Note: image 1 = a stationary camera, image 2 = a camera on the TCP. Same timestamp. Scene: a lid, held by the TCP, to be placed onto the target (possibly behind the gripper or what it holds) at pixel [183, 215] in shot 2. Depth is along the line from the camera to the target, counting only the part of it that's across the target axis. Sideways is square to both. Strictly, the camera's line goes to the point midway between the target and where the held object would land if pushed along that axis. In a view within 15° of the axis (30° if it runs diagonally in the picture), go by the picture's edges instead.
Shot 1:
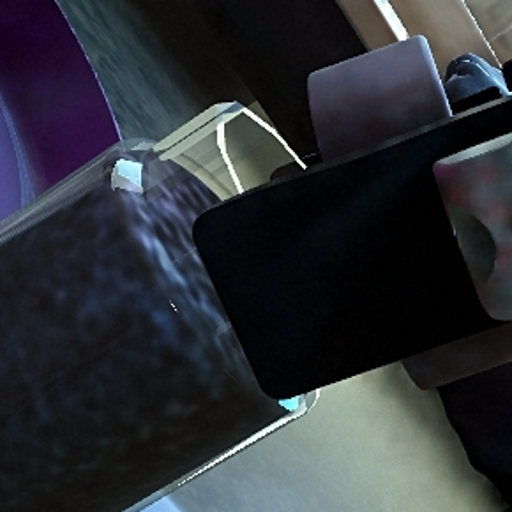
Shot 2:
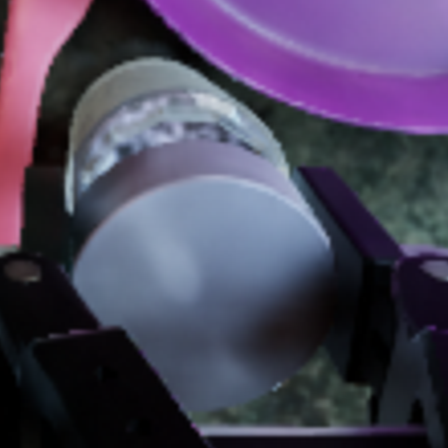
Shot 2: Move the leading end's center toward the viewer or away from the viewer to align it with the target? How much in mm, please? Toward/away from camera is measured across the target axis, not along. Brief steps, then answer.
Shot 2: leading end at (185, 255), target at (183, 215)
Shot 1: leading end at (370, 235), target at (307, 225)
Let g be the gap along the axis, d the offset away from shot 2's camera, and s the offset to the right in shot 2
s ≈ -2.3 mm
In shot 2 it looks 6.3 mm out along the axis: 0.26 g + 0.97 d + 0.03 s = 6.3
In shot 1 it looks 6.1 mm out along the axis: 0.96 g + 0.12 d + 0.24 s = 6.1
Solving: g = 6.3 mm, d = 4.9 mm
Final answer: 4.9 mm toward
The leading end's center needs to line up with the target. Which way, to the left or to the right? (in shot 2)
right
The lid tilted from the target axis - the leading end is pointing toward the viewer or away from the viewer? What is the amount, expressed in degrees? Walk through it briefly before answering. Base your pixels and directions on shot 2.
Leading end at (185, 255)
10 mm back along its center line: (195, 286)
If it were straight, that would be at (191, 273)
The difference has a component of 14.2 px away from the viewer
At about 6.04 px/mm, that's 14.2 / 6.04 = 2.4 mm
Its back end leans asin(2.4 / 10) = 14° that way, so its leading end points toward the viewer
Final answer: 14 degrees toward
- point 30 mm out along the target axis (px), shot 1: (504, 101)
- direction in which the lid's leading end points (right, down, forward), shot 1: [-0.95, 0.32, 0.05]
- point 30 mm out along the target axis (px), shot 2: (205, 265)
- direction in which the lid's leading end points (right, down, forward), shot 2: [0.01, -0.40, 0.92]
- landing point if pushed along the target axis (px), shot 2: (181, 245)
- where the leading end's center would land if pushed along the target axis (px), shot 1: (331, 260)
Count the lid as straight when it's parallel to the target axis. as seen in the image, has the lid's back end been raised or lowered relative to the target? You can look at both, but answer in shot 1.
it's been lowered.
